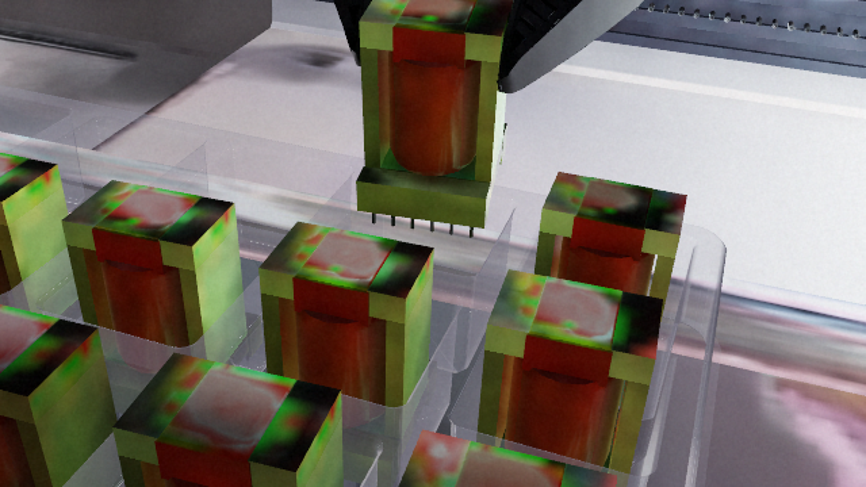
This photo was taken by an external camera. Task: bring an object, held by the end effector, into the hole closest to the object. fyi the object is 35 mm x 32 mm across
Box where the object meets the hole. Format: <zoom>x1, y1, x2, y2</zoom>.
<zoom>200, 0, 580, 380</zoom>
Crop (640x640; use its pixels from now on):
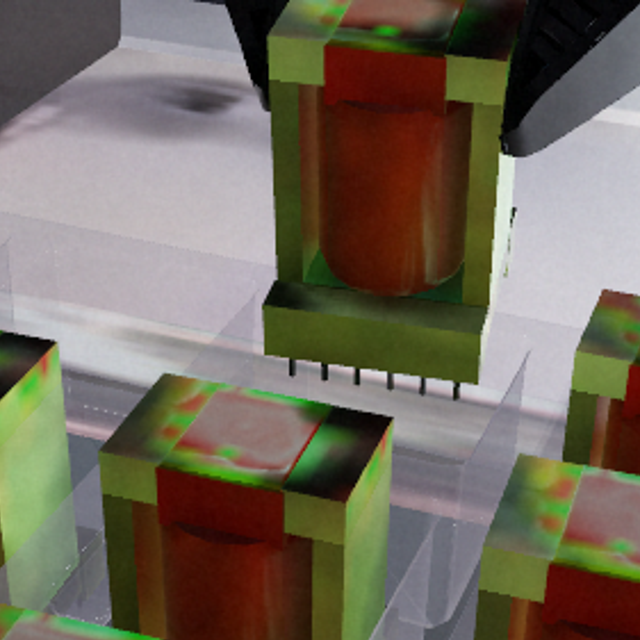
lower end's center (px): (394, 329)
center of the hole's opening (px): (379, 372)
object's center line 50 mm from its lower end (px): (400, 31)
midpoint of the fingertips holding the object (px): (383, 126)
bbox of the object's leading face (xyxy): [289, 265, 490, 400]
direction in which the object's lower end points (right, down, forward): [-0.02, 0.78, 0.63]
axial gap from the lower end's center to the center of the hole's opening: 5.6 mm
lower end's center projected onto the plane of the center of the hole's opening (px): (392, 359)
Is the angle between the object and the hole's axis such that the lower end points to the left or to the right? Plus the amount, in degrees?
right, 1°
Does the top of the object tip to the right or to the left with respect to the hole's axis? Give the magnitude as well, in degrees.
left, 1°
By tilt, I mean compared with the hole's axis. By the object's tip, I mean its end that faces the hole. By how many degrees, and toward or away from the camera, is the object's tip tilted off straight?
6 degrees, away from the camera.
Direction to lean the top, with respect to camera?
Away from the camera.
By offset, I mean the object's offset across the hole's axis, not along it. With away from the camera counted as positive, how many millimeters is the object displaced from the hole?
4.1 mm
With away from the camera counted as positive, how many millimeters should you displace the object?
-4.1 mm
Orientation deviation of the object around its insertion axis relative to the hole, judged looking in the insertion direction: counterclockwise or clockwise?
counterclockwise
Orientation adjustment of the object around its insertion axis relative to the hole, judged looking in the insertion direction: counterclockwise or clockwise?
clockwise
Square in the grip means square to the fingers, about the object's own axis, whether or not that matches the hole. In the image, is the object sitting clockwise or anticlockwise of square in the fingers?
anticlockwise
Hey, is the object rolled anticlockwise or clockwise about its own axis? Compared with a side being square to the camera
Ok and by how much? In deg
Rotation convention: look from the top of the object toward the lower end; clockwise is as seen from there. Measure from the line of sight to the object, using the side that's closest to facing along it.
clockwise, 11°
